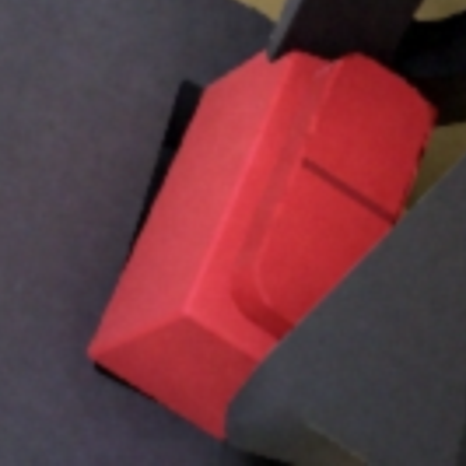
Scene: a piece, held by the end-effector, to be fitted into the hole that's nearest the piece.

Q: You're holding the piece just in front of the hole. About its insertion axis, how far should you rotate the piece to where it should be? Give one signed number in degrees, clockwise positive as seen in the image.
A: -6.5°
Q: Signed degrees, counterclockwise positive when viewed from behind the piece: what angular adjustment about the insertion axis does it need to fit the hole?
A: +6.5
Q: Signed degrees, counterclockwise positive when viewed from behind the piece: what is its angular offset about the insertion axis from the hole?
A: -6.5
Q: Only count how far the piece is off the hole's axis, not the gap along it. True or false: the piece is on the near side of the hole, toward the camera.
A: True
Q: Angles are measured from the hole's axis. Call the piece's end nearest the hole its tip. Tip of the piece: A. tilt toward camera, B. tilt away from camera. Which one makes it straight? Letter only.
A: A
